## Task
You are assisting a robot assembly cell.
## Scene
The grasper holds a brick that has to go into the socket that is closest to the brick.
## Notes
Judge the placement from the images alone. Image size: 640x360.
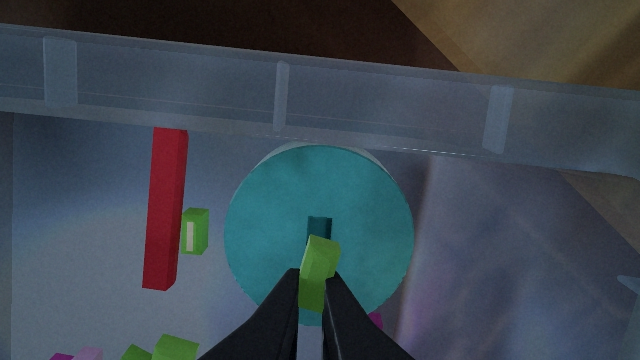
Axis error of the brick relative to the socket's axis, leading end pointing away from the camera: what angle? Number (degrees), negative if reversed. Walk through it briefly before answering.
If it were straight, the brick would be seen about 23° from end-on
It's seen about 17° from end-on
Its rear end leans 23 - 17 = 6° towards the camera, so its leading end points away from the camera
Final answer: 6
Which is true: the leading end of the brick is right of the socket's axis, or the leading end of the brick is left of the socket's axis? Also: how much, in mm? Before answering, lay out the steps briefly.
Leading end at (315, 266), socket at (318, 240)
Gap along the axis ≈ 35.3 mm
Pushed straight in, it lands at (318, 226)
Its miss has a component of 1.2 px left
Scale that way ≈ 2.9 px/mm
Offset = 1.2 / 2.9 = 0.4 mm
Final answer: left, 0.4 mm
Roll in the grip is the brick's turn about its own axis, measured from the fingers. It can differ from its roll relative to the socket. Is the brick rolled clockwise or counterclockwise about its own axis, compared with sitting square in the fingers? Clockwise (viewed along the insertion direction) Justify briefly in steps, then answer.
Across its leading end, its midline runs from (301, 262) to (330, 271)
Square in the fingers, that would run from (300, 266) to (330, 267)
So it's rolled about 14° clockwise
Final answer: clockwise
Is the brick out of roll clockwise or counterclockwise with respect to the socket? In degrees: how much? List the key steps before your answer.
Across its leading end, its midline runs from (301, 262) to (330, 271)
Matched to the socket, that would run from (300, 265) to (330, 267)
So it's rolled about 12° clockwise
Final answer: clockwise, 12°
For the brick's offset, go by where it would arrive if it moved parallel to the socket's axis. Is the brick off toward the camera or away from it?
toward
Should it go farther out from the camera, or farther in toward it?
Farther out from the camera, 4.9 mm.
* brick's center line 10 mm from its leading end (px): (315, 279)
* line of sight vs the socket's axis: 19°
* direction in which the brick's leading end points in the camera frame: [-0.01, -0.10, 0.99]
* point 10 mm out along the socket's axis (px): (318, 250)
